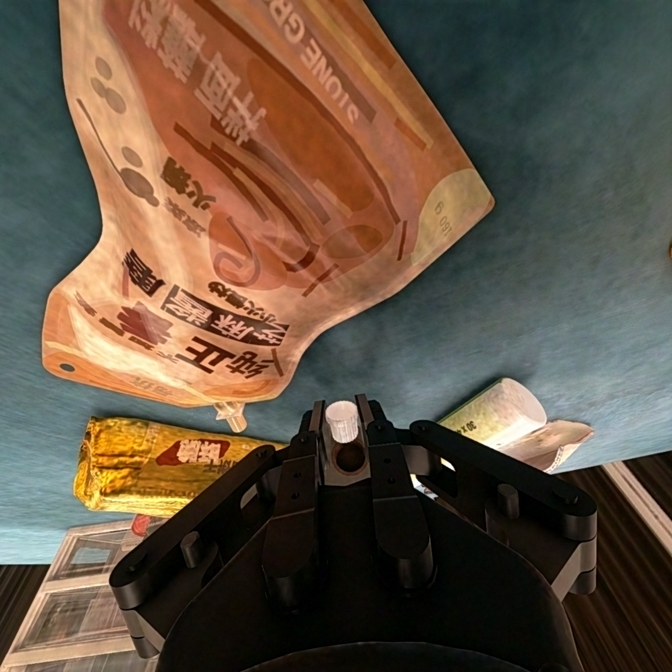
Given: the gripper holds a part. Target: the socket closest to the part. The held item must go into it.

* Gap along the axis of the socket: 28 mm
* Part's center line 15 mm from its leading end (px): [341, 413]
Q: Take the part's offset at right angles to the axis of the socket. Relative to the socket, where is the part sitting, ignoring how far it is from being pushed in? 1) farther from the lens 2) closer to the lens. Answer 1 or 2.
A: 1
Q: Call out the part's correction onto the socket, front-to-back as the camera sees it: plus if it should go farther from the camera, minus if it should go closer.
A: -3 mm
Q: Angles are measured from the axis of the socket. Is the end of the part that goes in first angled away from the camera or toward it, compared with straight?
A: toward
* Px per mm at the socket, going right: 1.5
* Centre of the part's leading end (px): [345, 433]
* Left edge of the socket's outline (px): [334, 458]
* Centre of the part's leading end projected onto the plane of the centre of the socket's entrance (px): [348, 450]
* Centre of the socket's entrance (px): [349, 455]
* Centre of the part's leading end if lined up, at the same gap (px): [347, 439]
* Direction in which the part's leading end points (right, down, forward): [0.16, 0.92, 0.35]
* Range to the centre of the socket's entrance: 18.9 cm
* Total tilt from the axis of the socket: 26 degrees
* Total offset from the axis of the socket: 3 mm
